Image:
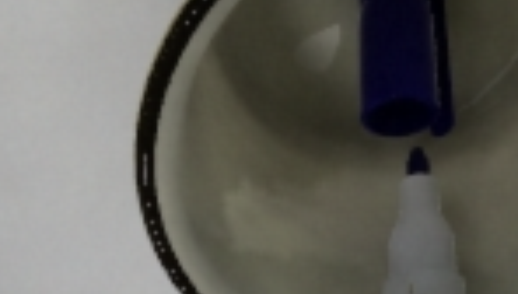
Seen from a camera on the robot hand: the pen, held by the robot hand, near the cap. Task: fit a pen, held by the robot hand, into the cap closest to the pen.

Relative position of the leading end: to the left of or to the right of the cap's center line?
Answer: right
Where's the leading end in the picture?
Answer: [417, 147]
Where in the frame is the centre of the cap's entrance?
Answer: [399, 117]
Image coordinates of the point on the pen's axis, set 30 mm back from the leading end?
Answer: [423, 291]
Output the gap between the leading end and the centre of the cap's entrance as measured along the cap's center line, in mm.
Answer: 8.0 mm
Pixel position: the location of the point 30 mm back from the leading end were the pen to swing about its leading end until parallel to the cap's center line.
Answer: [424, 291]
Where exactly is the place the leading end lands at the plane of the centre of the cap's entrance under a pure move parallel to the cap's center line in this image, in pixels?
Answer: [415, 110]
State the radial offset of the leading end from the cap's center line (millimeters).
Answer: 3.6 mm
